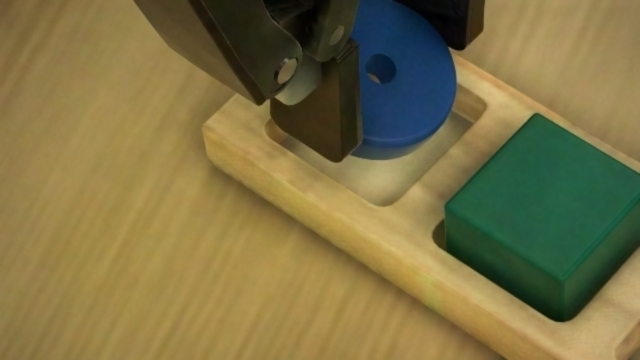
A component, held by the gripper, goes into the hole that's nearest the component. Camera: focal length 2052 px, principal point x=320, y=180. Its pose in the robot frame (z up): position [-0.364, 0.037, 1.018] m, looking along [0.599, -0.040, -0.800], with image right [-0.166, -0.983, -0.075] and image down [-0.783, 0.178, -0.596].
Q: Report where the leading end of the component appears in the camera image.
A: x=366, y=87

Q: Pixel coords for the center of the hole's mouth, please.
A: x=374, y=117

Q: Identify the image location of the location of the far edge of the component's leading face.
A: x=367, y=14

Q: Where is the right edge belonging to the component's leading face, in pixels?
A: x=443, y=92

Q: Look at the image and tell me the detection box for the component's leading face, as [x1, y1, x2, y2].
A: [288, 13, 442, 162]

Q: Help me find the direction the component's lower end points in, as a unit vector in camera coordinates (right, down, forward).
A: [-0.30, 0.38, 0.88]

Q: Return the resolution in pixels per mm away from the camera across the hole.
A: 3.3

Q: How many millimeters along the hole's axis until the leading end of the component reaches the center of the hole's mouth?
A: 13 mm

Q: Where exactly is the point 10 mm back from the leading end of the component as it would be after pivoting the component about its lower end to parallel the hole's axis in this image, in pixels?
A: x=364, y=59

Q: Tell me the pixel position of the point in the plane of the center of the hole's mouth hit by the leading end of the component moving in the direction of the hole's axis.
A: x=369, y=121

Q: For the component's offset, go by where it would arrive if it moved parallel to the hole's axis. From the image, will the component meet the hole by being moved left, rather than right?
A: No

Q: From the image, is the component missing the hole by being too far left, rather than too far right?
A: Yes

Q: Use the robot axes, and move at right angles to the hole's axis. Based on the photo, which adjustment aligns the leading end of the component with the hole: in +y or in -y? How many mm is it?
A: -y, 1 mm

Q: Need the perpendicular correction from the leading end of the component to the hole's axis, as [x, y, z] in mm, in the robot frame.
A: [0.9, -1.4, 0.0]

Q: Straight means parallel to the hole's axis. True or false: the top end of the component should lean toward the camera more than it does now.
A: False

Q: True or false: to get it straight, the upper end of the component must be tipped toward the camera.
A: False

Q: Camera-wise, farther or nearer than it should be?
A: Nearer

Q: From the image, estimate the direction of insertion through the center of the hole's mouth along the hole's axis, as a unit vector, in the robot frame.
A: [0.00, 0.00, -1.00]
